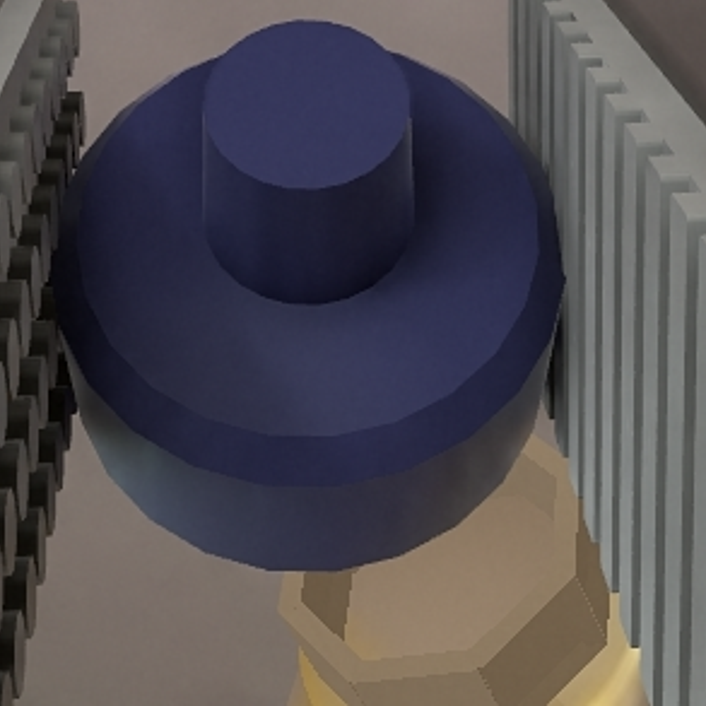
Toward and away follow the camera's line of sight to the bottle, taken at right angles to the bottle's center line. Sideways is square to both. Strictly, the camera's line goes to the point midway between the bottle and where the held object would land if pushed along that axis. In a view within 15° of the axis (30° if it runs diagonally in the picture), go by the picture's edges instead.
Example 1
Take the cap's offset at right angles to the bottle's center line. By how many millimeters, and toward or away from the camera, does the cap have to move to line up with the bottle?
2.4 mm away from the camera.
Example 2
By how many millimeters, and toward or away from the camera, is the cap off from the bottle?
2.4 mm toward the camera.
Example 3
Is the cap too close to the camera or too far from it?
Too close
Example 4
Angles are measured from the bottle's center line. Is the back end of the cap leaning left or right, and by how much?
Right, 13°
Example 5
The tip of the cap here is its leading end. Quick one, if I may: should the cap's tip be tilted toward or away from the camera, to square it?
Toward
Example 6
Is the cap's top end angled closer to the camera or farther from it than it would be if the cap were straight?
It's angled closer to the camera.
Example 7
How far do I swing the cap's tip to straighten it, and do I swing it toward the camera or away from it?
23°, toward the camera
